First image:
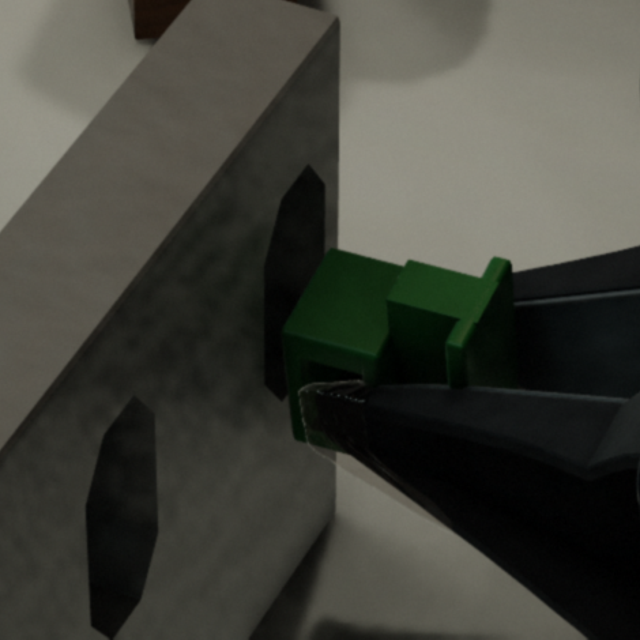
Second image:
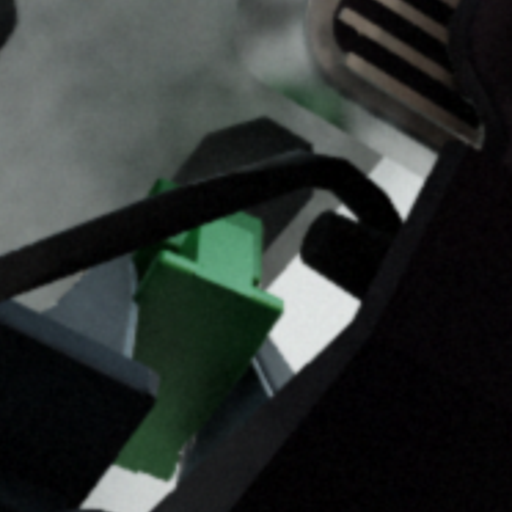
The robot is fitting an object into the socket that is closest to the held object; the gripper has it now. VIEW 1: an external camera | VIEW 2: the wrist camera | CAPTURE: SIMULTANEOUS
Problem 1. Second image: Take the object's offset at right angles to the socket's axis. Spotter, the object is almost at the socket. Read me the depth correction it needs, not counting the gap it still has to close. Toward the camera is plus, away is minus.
+7.0 mm

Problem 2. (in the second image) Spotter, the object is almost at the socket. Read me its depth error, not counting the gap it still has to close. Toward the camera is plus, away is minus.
-7.0 mm

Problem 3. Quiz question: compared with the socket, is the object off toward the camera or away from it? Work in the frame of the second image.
Away from it

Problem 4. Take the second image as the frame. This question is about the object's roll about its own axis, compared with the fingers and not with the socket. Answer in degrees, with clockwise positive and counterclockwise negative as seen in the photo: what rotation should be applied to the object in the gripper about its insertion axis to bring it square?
+6°

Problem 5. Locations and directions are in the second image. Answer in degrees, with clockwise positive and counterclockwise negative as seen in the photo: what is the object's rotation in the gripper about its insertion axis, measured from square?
-6°

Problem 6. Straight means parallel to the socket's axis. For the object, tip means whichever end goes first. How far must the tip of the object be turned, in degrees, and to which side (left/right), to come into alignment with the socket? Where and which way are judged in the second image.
2 degrees, right

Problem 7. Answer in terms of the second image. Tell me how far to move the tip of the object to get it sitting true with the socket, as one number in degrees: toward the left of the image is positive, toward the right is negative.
-2°

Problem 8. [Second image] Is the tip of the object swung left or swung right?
It's swung left.

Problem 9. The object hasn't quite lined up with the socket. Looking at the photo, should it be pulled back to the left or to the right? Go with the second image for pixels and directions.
It should be pulled back to the right.
